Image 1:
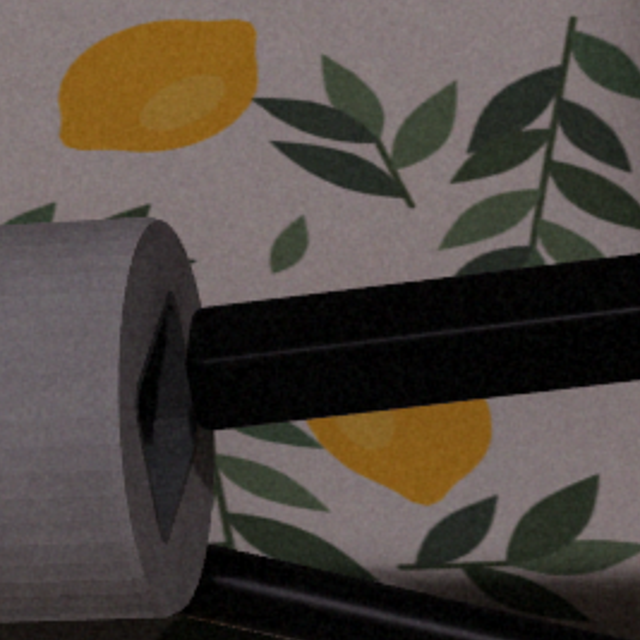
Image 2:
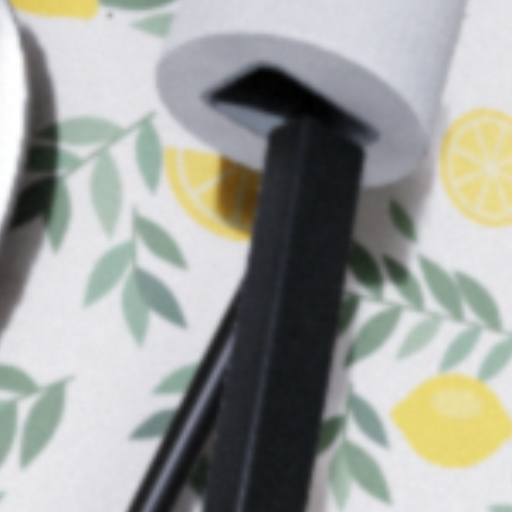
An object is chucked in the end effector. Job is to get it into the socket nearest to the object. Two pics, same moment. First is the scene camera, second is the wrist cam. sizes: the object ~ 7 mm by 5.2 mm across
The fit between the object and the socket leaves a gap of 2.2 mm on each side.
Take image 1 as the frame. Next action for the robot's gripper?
Swing the object's tail end 4 degrees down in the image and 6 degrees toward the camera, pivoting on its leading end. Turn it 5 degrees counterclockwise, as seen from its tail end. Move the object 2.6 mm down in the image. Then guide it straight in.
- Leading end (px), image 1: [192, 370]
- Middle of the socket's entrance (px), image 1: [168, 416]
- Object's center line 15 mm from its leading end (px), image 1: [453, 339]
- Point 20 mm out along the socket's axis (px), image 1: [513, 401]
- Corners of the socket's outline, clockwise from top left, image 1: [172, 293], [199, 430], [164, 541], [135, 401]
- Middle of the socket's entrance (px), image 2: [289, 115]
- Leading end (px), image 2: [318, 135]
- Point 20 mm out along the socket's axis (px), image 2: [225, 313]
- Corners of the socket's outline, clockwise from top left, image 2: [202, 99], [267, 62], [378, 135], [308, 162]
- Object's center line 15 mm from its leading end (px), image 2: [292, 292]
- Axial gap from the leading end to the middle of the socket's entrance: 1.3 mm
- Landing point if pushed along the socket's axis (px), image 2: [322, 123]
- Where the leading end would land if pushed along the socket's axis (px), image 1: [170, 371]
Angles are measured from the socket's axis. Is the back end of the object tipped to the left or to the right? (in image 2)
right
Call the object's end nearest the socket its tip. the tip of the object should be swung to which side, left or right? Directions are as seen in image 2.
right
